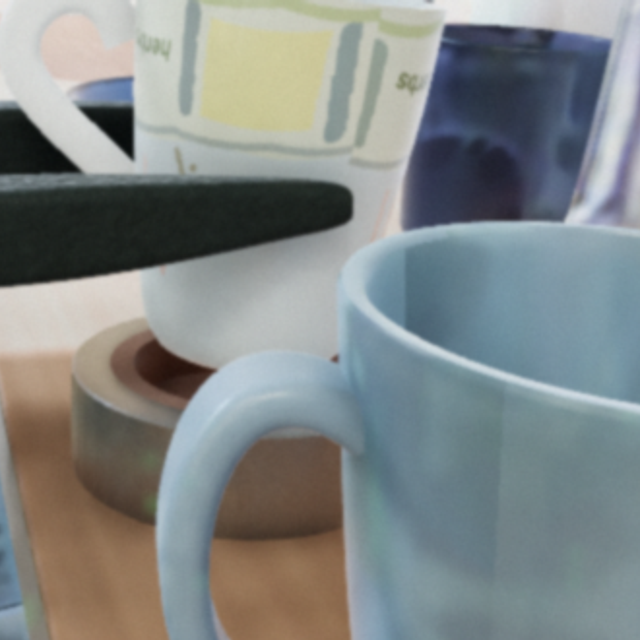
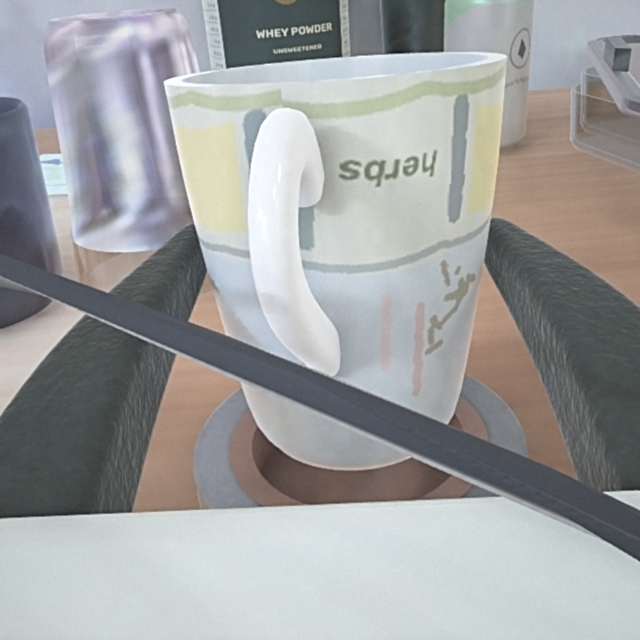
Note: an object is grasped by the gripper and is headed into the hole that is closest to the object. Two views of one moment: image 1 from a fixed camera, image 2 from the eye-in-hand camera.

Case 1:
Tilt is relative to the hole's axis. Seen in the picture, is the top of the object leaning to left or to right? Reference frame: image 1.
right
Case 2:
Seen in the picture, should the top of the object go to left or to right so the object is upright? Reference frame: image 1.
left
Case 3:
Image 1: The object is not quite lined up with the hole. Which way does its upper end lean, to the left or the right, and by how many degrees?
To the right, 4°
